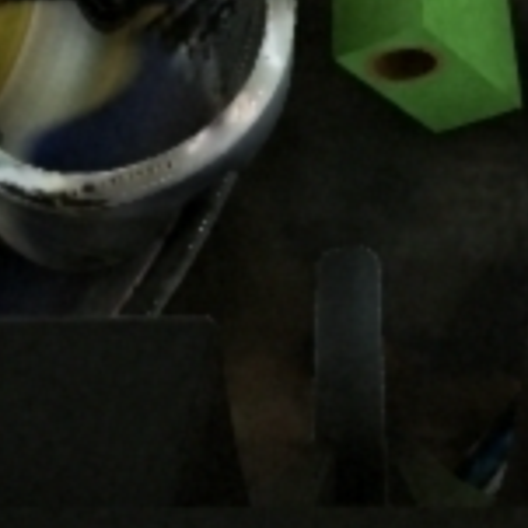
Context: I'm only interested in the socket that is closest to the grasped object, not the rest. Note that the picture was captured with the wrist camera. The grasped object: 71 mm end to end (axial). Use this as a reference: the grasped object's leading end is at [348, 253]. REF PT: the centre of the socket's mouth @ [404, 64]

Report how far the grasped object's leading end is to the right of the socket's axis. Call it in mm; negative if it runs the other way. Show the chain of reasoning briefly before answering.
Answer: Leading end at [348, 253], socket at [404, 64]
Gap along the axis ≈ 38.6 mm
Pushed straight in, it lands at [349, 67]
Its miss has a component of 54.6 px left
Scale that way ≈ 4.71 px/mm
Offset = 54.6 / 4.71 = 11.6 mm
Answer: -11.6
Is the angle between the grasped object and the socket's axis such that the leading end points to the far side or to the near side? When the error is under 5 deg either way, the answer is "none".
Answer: none
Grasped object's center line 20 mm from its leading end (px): [348, 376]
